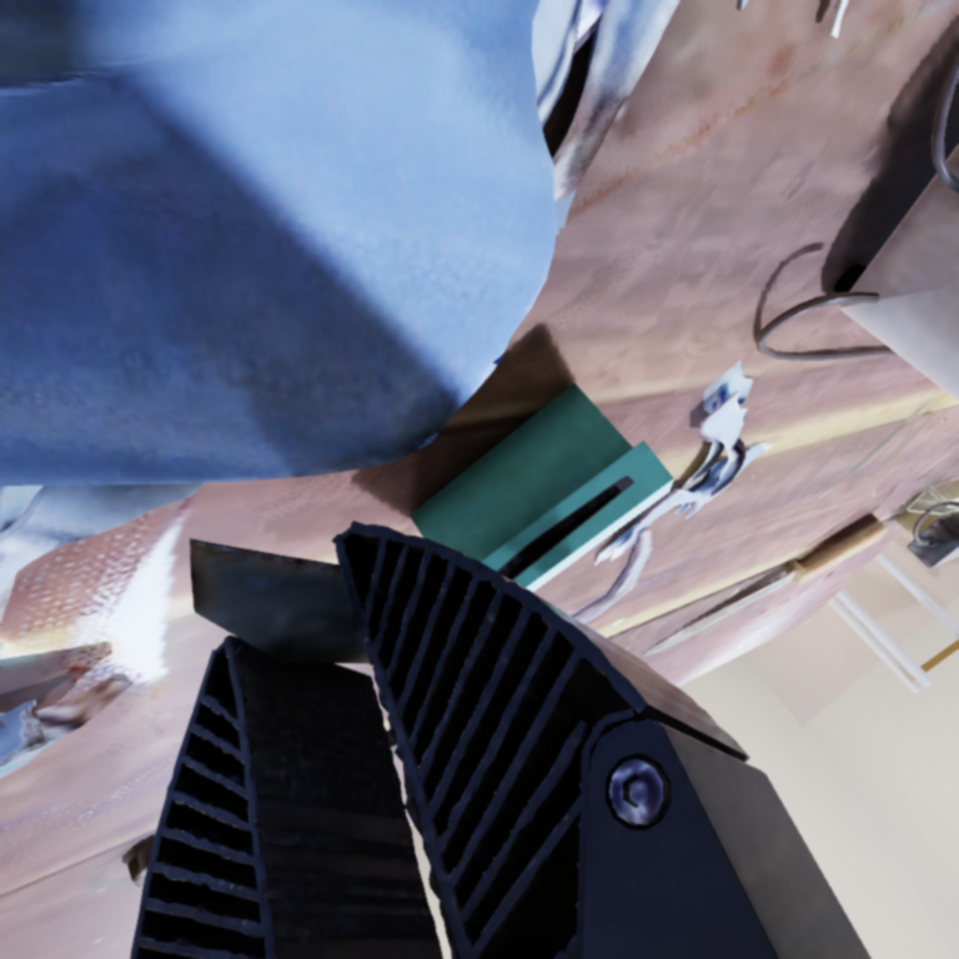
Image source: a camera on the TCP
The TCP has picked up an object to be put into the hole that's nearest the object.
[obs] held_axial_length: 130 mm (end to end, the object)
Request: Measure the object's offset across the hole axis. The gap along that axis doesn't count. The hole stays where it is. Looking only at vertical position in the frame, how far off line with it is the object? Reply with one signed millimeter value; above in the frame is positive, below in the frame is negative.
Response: -18 mm
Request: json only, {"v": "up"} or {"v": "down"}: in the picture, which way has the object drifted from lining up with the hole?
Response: {"v": "down"}
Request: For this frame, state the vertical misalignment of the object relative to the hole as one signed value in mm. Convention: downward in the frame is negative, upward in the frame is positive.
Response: -18 mm
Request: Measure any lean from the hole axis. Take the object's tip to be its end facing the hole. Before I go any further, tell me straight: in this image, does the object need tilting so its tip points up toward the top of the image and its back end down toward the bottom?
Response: Yes
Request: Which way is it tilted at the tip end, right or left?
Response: right
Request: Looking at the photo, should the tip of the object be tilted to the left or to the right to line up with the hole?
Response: To the left.
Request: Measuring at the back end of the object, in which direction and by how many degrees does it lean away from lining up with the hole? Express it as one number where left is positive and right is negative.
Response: +17°
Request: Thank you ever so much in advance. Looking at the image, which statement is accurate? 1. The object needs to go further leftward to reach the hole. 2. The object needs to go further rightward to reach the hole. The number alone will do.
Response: 1
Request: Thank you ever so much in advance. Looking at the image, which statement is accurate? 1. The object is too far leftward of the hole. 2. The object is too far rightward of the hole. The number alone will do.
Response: 2
